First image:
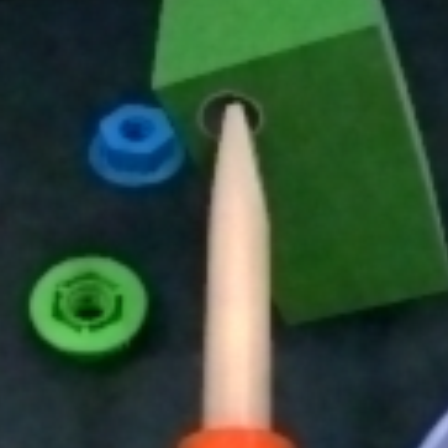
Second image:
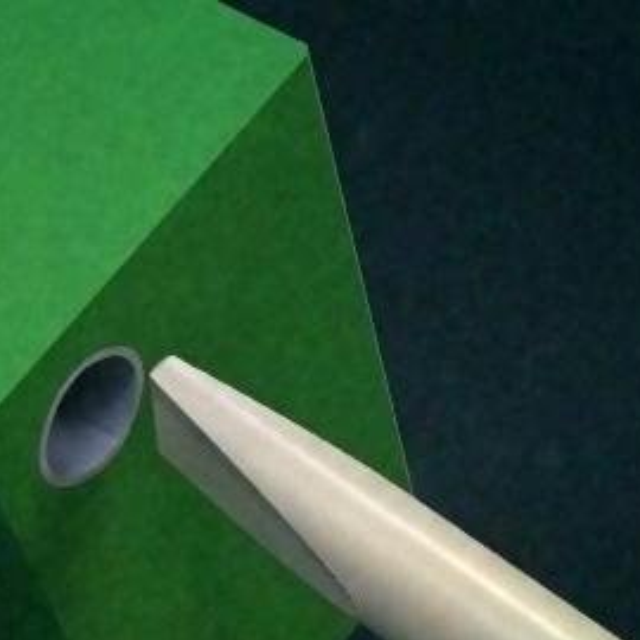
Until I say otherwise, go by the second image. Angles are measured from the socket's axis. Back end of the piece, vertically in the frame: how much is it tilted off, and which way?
4.0°, down
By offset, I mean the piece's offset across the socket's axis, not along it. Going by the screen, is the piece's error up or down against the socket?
The error is up on the screen.
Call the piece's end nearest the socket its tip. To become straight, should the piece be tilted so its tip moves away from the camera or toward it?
It should be tilted so its tip moves away from the camera.
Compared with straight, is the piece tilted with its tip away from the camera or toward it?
It's tilted with its tip toward the camera.
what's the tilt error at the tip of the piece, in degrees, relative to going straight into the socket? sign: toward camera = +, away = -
+3.6°
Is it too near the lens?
Yes
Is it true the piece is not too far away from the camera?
Yes
